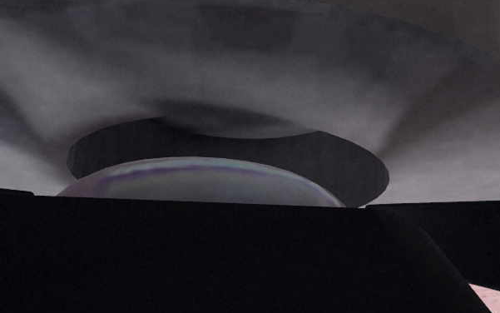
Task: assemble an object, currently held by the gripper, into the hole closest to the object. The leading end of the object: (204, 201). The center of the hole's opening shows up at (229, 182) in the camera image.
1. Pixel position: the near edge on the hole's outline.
(237, 116)

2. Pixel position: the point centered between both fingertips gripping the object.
(202, 233)

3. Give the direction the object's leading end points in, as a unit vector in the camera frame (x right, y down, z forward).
[0.00, -0.92, 0.38]

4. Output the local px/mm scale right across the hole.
4.5

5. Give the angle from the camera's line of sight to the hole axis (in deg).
71

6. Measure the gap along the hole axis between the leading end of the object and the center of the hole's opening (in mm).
6.4

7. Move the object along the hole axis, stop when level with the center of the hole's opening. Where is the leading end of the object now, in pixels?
(206, 172)

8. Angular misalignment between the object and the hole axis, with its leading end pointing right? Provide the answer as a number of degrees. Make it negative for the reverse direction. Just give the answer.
-2

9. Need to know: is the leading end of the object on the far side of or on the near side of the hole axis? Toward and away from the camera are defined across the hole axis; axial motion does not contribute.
Near side

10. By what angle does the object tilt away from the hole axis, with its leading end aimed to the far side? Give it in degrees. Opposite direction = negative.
2
